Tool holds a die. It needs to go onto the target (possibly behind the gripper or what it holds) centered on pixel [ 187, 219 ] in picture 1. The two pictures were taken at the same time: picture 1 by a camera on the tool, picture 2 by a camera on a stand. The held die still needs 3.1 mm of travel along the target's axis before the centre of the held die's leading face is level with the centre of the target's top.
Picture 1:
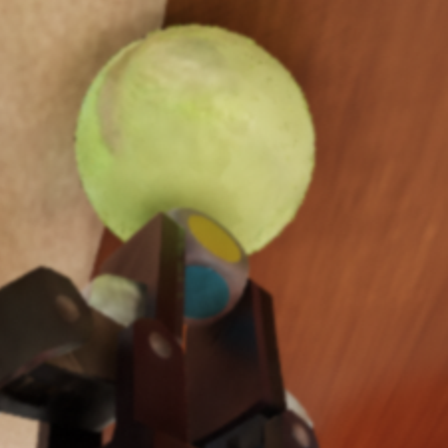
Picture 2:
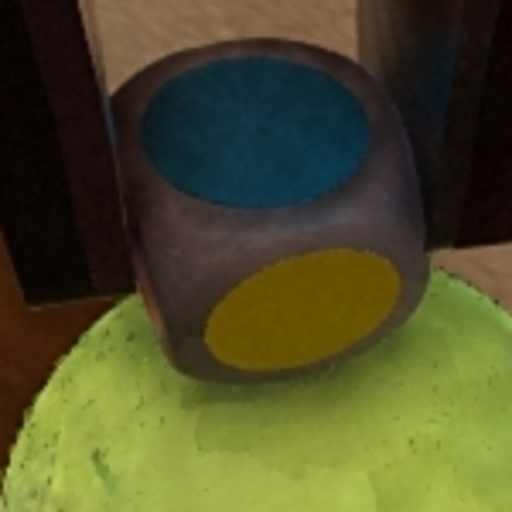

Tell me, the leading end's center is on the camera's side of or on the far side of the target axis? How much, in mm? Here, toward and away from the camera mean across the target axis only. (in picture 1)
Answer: Far side, 4.7 mm

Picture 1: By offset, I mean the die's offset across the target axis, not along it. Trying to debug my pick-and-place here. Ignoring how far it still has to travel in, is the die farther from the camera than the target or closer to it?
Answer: Farther

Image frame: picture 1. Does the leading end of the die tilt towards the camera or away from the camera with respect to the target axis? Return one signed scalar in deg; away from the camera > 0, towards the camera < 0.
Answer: 6
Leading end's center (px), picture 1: [187, 243]
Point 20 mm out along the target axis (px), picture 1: [182, 276]
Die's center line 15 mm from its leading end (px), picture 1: [190, 281]
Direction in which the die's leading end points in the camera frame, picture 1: [0.02, -0.50, 0.87]
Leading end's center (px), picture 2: [266, 290]
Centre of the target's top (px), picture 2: [313, 338]
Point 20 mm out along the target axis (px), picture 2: [314, 149]
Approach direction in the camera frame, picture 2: [-0.08, 0.60, 0.79]
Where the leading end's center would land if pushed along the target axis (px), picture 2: [267, 315]
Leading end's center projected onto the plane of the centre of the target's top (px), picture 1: [187, 235]
